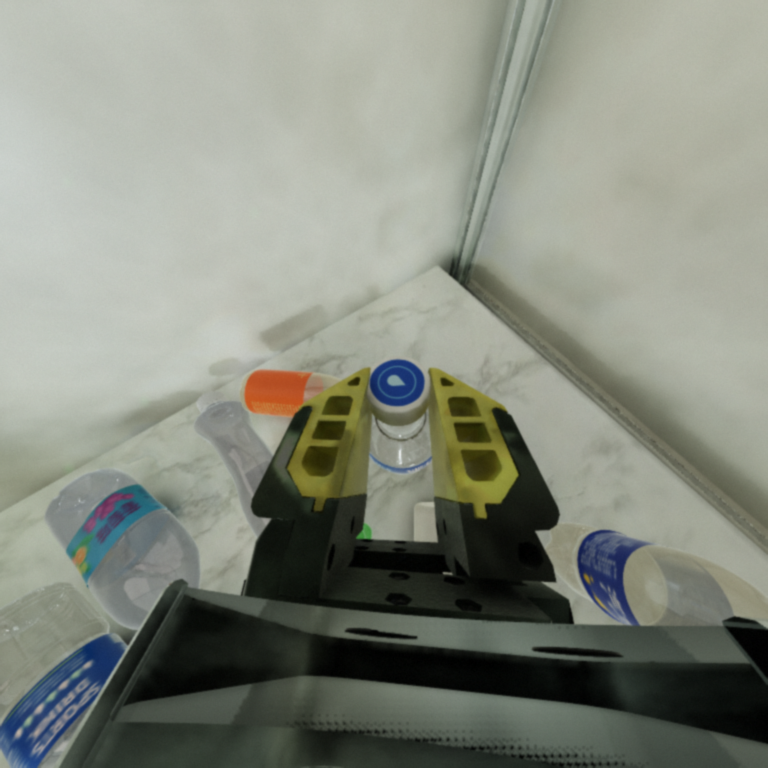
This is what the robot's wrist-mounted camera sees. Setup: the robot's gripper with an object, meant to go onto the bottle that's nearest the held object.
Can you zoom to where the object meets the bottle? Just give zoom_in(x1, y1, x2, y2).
zoom_in(340, 330, 450, 440)
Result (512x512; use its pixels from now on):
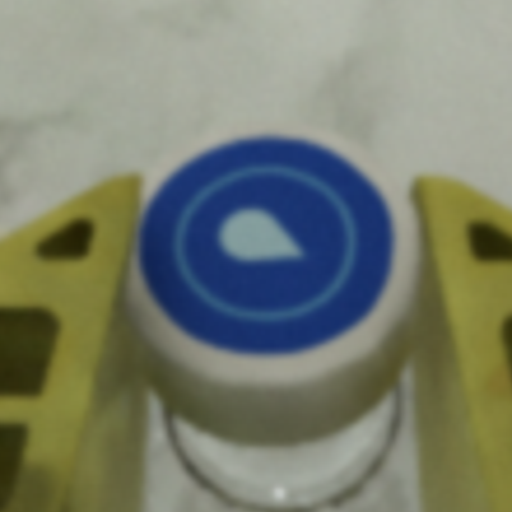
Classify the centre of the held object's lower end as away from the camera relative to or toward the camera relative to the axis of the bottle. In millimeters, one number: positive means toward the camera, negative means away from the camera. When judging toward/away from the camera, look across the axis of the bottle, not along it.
-2.7
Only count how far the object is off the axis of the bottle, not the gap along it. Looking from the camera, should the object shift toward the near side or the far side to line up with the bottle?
Near side
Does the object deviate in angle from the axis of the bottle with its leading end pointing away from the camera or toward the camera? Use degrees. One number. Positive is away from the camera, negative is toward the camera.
-8
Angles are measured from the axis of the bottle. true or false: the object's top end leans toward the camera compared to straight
false
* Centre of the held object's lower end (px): [270, 312]
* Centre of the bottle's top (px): [278, 363]
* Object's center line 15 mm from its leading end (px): [264, 241]
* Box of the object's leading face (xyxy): [130, 193, 415, 449]
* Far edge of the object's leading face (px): [260, 194]
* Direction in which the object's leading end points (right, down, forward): [0.09, 0.51, 0.86]
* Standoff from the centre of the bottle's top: 10.1 mm
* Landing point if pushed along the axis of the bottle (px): [273, 341]
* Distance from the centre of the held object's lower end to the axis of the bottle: 2.7 mm
